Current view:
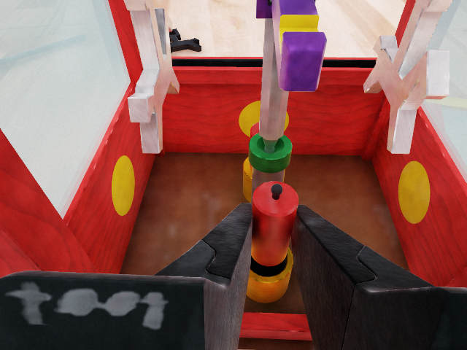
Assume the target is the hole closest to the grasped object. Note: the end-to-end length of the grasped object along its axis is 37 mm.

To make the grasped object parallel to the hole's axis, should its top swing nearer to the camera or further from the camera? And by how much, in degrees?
Further, 0.4 degrees

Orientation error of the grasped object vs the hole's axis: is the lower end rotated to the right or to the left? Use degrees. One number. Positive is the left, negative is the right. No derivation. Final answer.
0.9

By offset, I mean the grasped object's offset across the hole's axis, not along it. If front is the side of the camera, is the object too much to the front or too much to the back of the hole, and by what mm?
Too much to the back, 2.6 mm.

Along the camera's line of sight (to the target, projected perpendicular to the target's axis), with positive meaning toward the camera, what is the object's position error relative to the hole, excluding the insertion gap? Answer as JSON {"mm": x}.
{"mm": -2.6}

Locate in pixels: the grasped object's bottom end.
[268, 250]

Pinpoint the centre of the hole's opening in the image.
[266, 257]

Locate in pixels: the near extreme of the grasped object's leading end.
[266, 267]

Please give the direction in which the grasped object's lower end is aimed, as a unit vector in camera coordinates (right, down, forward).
[0.01, 0.68, 0.74]

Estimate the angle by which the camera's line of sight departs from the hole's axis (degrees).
29.3 degrees

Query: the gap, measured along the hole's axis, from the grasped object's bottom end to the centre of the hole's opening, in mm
0.9 mm

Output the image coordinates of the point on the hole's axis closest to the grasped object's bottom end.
[266, 256]

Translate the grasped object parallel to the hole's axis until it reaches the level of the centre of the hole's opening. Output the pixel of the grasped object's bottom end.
[268, 251]

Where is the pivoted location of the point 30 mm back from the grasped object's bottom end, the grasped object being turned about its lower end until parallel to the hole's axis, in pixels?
[273, 200]

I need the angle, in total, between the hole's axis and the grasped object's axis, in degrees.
1.0 degrees
